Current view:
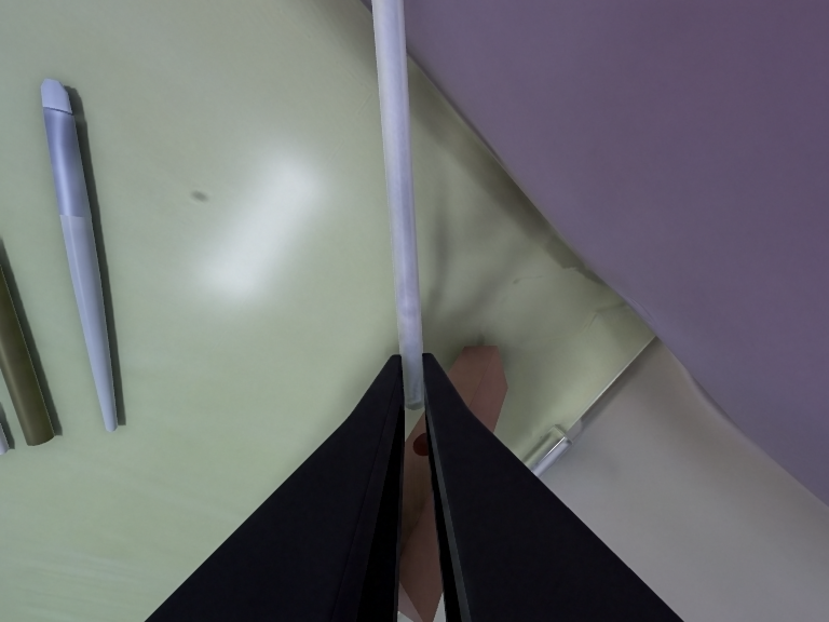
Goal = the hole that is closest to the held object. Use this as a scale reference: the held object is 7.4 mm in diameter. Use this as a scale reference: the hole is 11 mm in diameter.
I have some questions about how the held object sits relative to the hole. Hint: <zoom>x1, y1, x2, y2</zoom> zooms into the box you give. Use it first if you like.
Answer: <zoom>310, 300, 540, 530</zoom>
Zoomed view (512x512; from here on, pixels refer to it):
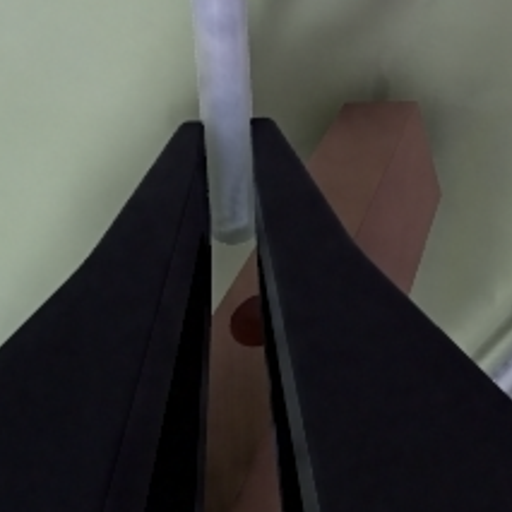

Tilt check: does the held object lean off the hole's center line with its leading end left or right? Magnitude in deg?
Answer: 16° left

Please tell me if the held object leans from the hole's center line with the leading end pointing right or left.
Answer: Left

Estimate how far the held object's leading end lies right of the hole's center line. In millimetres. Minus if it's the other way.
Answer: +1

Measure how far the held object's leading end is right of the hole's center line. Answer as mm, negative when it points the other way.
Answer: +1

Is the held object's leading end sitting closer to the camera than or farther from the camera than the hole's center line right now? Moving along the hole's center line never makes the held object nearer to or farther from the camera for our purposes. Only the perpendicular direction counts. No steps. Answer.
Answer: Closer

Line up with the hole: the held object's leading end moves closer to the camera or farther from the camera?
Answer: Farther

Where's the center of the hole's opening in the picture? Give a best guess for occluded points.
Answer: (260,318)

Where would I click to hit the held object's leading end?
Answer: (234,235)

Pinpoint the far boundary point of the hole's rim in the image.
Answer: (251,296)

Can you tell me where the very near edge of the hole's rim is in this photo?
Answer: (270,343)

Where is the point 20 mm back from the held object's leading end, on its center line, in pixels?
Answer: (226,113)

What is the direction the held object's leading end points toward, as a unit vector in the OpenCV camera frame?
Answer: [0.06, 0.97, 0.25]

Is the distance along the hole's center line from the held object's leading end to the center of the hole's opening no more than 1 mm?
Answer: No

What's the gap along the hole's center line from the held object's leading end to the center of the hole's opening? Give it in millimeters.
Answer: 20 mm

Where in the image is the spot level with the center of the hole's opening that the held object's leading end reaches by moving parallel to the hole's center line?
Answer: (273,332)
